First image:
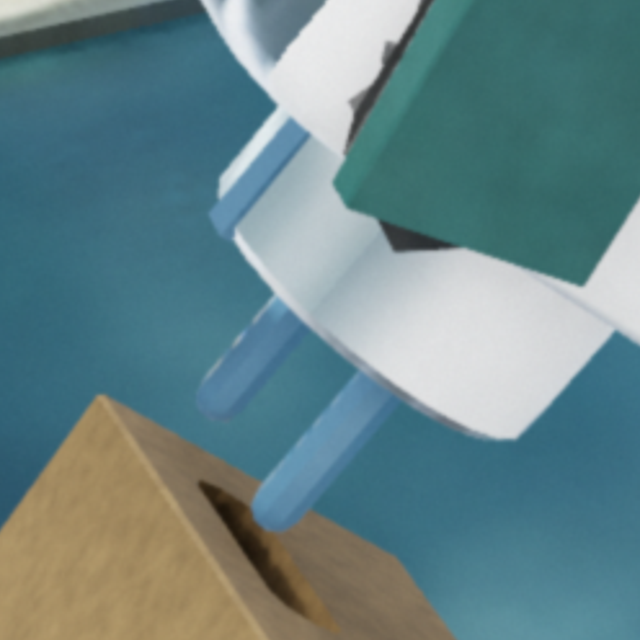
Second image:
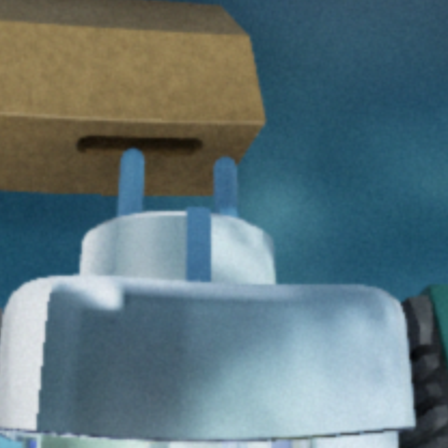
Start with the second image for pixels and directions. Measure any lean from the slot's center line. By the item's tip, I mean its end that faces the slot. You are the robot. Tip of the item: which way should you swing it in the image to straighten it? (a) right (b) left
b

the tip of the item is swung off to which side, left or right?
right

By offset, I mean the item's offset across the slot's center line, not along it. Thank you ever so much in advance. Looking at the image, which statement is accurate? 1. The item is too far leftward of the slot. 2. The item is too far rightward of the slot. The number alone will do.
2

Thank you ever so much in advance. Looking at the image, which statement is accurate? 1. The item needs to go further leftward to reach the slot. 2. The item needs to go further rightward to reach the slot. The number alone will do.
1

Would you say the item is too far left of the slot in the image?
No

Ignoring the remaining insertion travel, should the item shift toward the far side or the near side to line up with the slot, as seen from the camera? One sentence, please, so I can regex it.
It should shift toward the far side.

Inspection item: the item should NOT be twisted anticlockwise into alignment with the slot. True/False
True

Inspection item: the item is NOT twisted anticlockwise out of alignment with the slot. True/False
False
